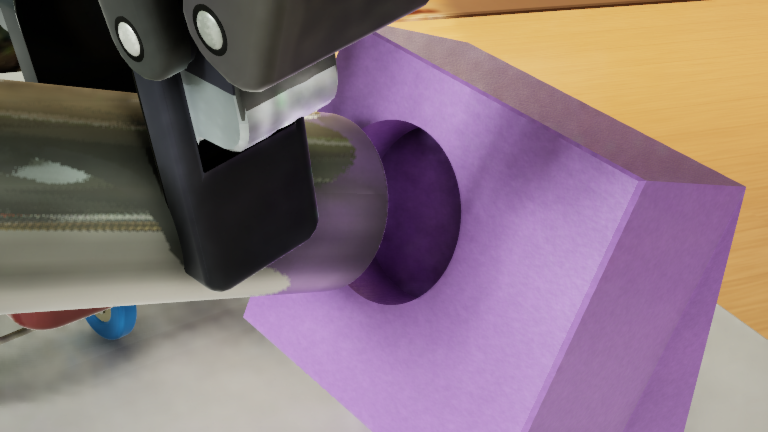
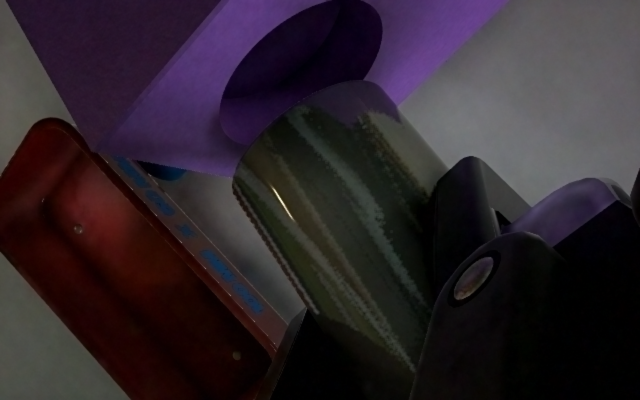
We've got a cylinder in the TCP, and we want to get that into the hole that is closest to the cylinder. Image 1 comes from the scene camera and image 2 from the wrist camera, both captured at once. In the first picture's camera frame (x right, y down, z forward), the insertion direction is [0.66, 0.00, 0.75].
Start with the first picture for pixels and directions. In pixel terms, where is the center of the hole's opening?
[387, 212]
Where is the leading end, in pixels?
[324, 202]
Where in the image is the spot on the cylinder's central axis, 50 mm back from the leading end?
[83, 198]
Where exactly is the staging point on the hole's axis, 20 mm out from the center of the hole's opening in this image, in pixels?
[309, 211]
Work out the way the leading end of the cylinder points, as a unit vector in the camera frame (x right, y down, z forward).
[0.67, 0.00, 0.74]
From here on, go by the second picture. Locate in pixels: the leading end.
[309, 145]
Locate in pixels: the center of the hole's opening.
[304, 79]
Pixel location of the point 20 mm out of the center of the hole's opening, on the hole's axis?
[369, 161]
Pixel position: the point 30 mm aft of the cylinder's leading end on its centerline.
[410, 281]
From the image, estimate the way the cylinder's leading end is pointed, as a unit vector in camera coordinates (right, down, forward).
[-0.55, -0.76, 0.35]
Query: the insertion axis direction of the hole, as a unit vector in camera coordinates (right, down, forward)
[-0.55, -0.76, 0.36]
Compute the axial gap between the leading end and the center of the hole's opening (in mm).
9.4 mm
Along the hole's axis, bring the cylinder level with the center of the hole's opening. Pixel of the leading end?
[282, 109]
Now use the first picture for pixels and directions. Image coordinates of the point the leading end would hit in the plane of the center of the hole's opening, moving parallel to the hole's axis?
[359, 202]
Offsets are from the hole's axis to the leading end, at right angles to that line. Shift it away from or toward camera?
Toward
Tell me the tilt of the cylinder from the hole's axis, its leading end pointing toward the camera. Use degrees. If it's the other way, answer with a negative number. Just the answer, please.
0
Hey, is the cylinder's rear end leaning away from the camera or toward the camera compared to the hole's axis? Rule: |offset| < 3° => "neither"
neither
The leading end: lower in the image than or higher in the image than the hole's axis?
Higher
